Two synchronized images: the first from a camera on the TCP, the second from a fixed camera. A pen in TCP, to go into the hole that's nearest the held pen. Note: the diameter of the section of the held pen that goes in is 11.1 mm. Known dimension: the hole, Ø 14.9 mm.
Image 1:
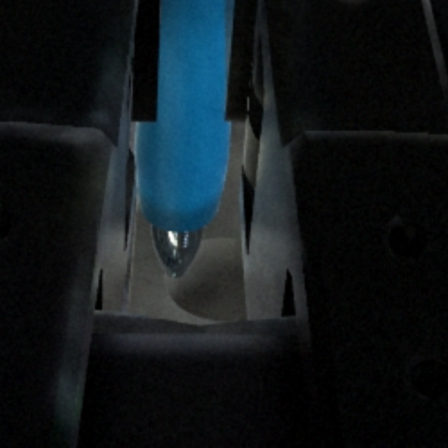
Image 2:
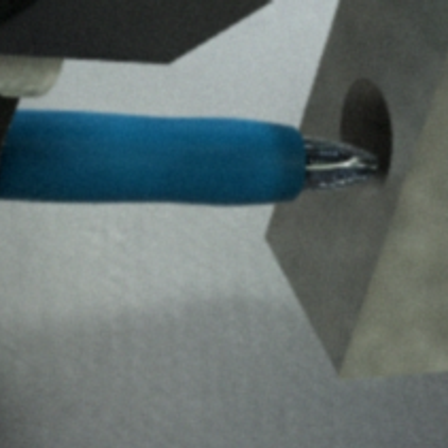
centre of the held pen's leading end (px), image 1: (175, 269)
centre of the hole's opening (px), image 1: (223, 278)
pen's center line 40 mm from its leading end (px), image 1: (187, 29)
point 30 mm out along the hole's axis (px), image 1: (232, 90)
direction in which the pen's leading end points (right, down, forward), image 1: [-0.08, 0.76, 0.64]
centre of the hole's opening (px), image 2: (366, 136)
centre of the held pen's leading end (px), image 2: (373, 166)
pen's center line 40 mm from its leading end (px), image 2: (90, 157)
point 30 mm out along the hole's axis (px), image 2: (152, 149)
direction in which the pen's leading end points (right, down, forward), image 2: [0.88, 0.00, 0.48]
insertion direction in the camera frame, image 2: [0.90, -0.08, 0.43]
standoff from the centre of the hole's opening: 2 mm
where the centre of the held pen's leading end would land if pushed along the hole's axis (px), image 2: (384, 166)
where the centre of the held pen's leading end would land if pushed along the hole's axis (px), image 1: (175, 278)
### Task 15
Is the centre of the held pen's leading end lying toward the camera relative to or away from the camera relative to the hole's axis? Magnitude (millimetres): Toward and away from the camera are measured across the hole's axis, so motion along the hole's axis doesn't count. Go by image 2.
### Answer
toward, 5 mm
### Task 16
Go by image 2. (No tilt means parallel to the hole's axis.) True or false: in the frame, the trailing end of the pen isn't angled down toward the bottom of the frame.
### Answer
True
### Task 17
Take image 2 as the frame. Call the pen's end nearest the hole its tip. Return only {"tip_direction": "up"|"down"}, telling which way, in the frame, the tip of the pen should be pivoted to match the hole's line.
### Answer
{"tip_direction": "up"}
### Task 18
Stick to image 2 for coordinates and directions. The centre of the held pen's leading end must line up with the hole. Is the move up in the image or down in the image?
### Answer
up
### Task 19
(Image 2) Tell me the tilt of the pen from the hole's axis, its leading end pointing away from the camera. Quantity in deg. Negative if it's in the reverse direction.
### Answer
+3
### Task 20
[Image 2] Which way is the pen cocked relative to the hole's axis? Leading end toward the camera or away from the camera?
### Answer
away
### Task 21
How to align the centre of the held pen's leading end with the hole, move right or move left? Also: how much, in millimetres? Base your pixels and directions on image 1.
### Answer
right, 6 mm
